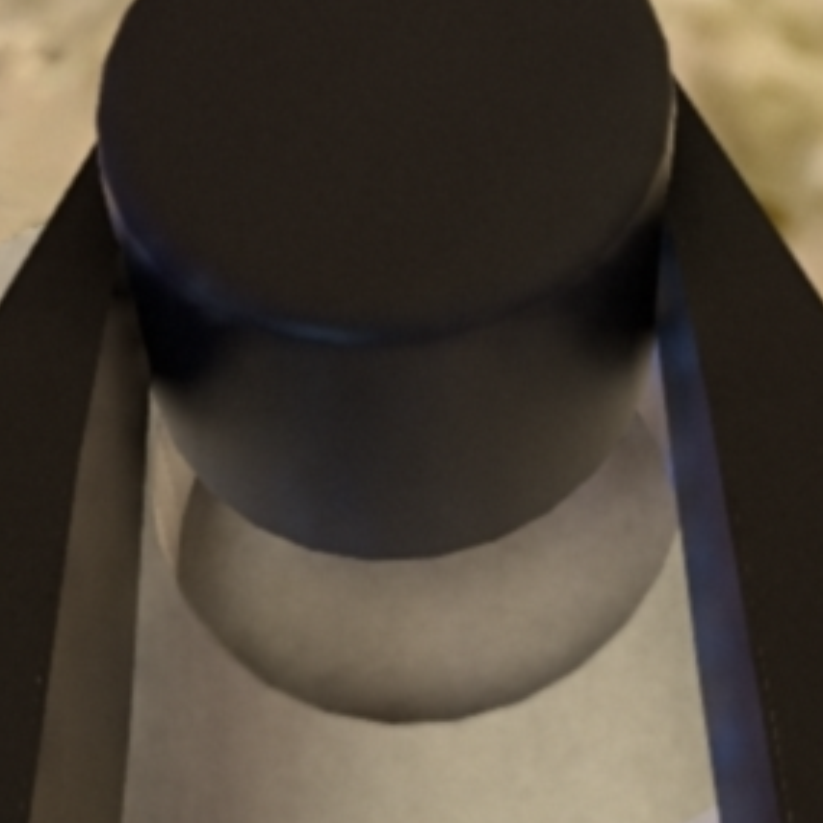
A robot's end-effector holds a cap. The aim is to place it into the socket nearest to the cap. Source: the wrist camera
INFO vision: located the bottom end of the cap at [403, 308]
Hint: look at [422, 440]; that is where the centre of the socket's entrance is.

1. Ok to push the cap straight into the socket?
Yes. It's lined up and straight, so push it straight in.
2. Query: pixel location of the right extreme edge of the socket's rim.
[687, 408]
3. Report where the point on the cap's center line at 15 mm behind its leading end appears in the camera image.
[393, 166]
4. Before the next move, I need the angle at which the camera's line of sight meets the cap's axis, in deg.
31
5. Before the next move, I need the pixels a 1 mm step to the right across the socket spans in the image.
15.1
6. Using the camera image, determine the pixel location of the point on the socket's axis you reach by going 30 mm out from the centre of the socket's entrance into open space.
[402, 188]
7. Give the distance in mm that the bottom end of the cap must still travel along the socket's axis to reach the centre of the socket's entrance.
17.0 mm
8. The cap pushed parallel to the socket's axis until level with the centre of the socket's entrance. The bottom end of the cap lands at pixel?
[414, 441]
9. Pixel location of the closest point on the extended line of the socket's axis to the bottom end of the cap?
[412, 307]
